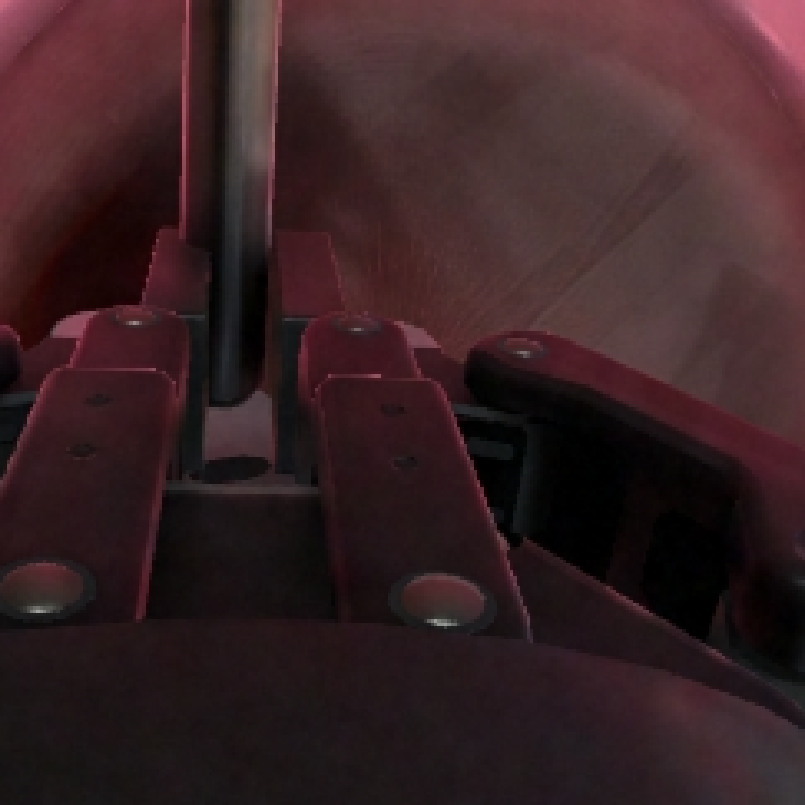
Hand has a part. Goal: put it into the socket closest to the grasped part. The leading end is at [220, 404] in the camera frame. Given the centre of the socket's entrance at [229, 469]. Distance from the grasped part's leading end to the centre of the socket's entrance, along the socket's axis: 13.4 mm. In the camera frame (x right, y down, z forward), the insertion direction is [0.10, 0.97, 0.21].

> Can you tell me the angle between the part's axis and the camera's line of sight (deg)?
64.4
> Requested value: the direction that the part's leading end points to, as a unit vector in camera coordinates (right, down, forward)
[-0.03, 0.92, 0.39]
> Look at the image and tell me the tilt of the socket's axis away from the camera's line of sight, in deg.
71.5
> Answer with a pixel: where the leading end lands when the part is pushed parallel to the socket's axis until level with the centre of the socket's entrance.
[229, 485]
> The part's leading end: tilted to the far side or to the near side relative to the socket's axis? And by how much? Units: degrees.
10.8° to the far side
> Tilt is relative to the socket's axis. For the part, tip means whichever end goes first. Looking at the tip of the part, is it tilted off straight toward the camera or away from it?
Away
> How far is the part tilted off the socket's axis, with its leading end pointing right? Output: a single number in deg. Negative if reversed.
-7.2
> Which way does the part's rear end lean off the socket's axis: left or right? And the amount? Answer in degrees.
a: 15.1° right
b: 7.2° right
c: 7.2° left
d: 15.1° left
b
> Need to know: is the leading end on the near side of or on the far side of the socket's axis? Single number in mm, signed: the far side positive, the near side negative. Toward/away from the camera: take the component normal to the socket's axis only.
-8.0
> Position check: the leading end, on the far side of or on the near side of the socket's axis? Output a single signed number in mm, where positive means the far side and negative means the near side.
-8.0
